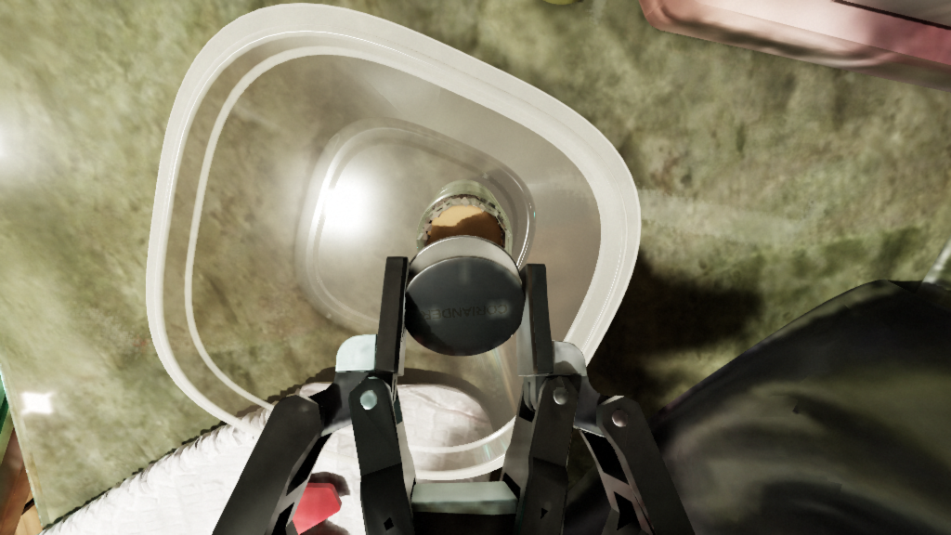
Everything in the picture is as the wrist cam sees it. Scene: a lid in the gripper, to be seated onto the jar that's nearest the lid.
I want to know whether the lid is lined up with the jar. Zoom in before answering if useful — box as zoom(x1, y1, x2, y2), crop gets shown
zoom(310, 130, 560, 380)
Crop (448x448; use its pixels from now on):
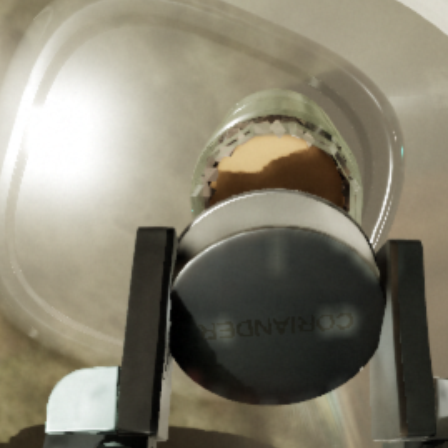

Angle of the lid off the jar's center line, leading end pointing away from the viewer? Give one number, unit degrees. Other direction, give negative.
-12

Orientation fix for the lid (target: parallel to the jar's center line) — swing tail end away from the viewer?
No

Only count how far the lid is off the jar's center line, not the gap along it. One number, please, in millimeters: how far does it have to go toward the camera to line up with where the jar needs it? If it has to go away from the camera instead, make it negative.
+13 mm
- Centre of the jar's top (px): [277, 214]
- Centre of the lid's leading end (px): [272, 283]
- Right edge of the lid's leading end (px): [377, 280]
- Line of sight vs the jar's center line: 15°
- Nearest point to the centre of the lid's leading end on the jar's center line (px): [277, 224]
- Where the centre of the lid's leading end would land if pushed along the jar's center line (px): [272, 270]
